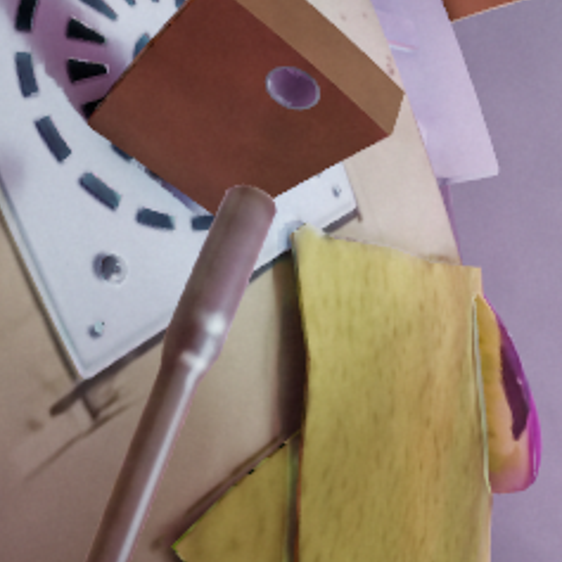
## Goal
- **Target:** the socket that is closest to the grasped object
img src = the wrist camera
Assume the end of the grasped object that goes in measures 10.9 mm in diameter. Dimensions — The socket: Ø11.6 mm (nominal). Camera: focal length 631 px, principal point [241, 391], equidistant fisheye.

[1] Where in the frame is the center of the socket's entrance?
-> [292, 88]
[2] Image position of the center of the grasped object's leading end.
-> [252, 198]
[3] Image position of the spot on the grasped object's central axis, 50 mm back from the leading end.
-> [158, 428]
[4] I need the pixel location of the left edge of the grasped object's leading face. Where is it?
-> [227, 187]
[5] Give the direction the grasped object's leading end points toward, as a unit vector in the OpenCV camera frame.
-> [0.35, -0.92, 0.19]
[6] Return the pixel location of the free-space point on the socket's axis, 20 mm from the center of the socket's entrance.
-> [265, 144]
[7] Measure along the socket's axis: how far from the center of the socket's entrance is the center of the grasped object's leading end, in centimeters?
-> 3.46 cm
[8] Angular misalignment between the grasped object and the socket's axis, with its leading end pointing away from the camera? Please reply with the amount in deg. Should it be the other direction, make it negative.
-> -8.8
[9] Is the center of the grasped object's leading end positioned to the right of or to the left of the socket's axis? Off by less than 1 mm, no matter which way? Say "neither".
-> right
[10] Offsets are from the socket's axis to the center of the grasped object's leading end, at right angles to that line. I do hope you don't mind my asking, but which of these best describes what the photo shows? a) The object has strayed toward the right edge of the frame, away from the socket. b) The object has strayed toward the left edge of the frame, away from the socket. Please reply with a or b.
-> a
